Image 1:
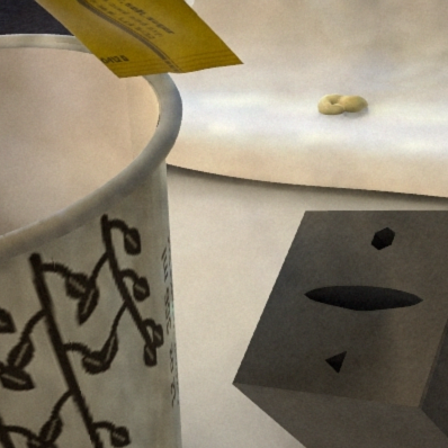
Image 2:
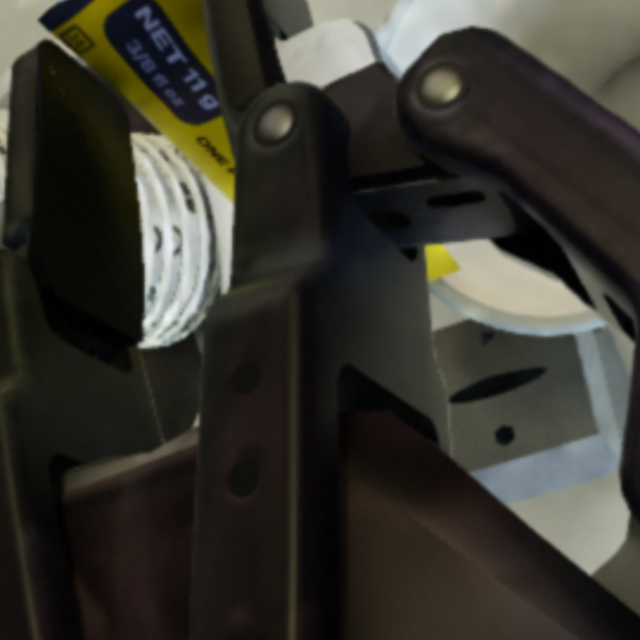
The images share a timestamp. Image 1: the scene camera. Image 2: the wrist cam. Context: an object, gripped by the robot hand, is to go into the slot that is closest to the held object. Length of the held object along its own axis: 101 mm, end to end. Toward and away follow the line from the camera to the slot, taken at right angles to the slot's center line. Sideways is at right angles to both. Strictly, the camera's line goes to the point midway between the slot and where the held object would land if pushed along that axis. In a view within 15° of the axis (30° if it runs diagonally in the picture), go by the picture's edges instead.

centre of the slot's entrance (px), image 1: (360,298)
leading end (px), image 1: (178,72)
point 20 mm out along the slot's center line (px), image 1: (313,245)
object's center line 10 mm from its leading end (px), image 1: (141,36)
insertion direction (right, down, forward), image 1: [0.52, 0.57, 0.64]
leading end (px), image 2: (399,292)
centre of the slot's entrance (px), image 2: (495,385)
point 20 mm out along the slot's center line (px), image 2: (470,359)
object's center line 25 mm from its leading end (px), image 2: (344,230)
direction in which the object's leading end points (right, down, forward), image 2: [0.56, 0.58, 0.60]
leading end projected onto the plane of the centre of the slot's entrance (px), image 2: (500,395)
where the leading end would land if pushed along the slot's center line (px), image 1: (362,283)
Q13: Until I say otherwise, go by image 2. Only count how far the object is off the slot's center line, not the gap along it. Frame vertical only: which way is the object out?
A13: Toward the bottom
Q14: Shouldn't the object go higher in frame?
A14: Yes
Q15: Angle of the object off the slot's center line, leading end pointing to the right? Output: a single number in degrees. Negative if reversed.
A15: 1
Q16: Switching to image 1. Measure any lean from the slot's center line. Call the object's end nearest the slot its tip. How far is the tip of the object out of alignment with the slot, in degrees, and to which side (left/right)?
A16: 3 degrees, right
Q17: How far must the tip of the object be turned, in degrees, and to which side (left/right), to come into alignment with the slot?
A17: 3 degrees, left
